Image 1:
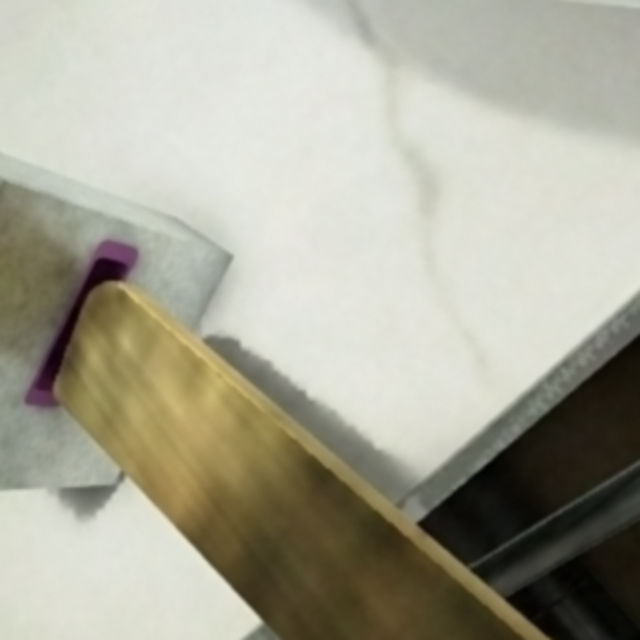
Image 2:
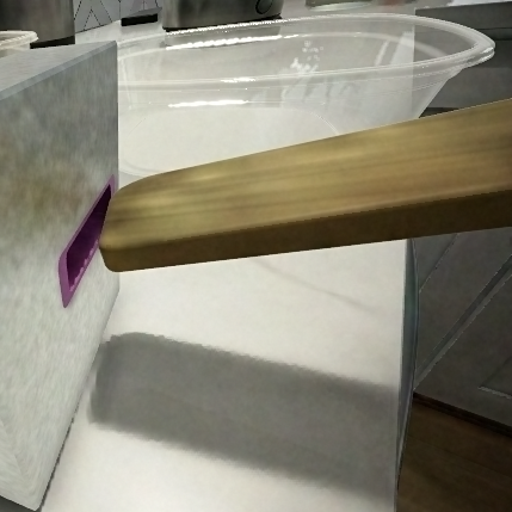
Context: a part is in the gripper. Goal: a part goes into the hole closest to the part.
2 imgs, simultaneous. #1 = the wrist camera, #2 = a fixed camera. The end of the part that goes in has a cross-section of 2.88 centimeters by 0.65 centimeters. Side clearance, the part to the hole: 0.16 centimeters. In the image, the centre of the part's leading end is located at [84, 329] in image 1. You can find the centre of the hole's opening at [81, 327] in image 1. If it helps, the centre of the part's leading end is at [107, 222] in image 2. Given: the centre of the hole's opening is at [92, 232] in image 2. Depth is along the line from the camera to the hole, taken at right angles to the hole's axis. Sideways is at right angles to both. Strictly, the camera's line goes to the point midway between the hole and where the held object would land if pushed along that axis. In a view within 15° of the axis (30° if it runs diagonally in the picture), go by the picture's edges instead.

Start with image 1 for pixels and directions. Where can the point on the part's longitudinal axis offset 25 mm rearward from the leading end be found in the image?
[139, 385]

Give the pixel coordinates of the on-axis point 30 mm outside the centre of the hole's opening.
[173, 403]

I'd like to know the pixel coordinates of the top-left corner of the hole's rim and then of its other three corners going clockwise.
[97, 255], [129, 264], [66, 392], [33, 389]

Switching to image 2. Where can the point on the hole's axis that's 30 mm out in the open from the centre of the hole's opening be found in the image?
[245, 247]

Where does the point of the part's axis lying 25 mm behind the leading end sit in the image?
[237, 201]

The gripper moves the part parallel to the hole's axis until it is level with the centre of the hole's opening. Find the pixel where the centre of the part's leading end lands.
[93, 221]

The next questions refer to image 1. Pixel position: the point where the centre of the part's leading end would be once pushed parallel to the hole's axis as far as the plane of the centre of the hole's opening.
[75, 322]

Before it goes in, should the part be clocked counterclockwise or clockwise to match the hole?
clockwise

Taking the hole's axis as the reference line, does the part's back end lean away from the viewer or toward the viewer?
Toward

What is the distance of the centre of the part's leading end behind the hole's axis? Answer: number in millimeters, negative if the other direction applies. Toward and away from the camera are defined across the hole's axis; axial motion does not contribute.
-2.4

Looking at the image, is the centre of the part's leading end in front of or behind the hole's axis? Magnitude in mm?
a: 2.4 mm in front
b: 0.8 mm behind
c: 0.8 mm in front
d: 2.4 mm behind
a
